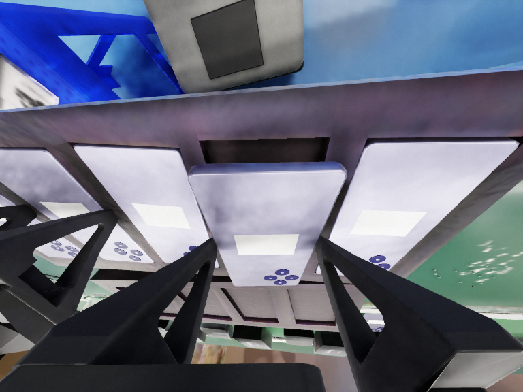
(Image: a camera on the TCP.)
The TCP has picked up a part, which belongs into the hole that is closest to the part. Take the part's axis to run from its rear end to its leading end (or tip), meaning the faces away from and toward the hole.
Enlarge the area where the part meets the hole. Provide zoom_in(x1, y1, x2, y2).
zoom_in(70, 40, 380, 350)
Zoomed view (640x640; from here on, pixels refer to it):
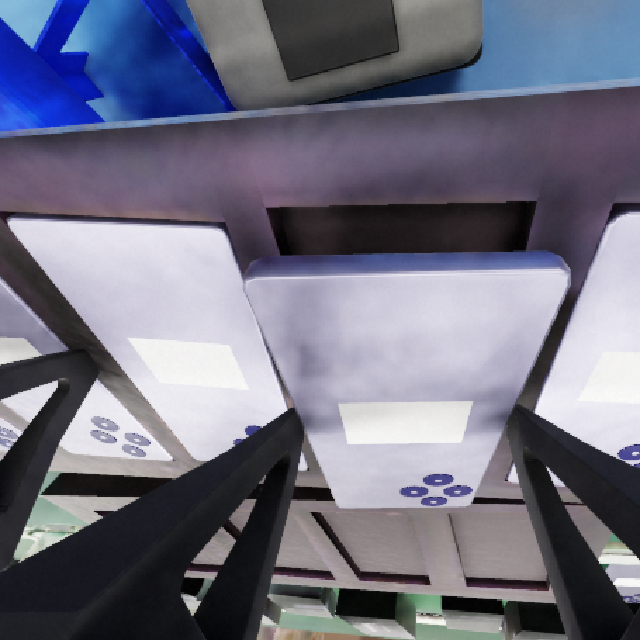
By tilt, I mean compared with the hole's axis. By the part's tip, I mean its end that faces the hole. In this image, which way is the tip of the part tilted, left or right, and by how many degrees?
Left, 6 degrees
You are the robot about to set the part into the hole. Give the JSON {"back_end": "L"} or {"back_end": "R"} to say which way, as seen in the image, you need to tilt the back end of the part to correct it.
{"back_end": "L"}
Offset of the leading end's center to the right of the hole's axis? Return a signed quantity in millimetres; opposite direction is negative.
+0.7
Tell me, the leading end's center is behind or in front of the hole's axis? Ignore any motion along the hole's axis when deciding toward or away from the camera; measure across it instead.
behind
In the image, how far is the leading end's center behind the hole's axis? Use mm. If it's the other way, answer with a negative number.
+3.1
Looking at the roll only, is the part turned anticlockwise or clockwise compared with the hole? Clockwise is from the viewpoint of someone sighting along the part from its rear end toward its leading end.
clockwise
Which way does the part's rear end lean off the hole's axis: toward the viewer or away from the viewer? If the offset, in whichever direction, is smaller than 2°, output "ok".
away
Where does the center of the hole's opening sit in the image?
(405, 388)
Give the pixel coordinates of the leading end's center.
(404, 422)
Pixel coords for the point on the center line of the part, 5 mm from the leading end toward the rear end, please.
(404, 434)
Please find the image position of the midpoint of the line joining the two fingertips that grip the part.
(404, 419)
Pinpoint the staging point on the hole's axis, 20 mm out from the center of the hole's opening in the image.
(401, 429)
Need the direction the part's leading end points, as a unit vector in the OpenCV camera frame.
[-0.01, -0.69, 0.73]
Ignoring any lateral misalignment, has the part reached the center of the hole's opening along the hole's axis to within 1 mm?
no
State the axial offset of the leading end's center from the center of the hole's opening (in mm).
15.0 mm
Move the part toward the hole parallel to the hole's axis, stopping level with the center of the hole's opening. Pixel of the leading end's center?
(406, 393)
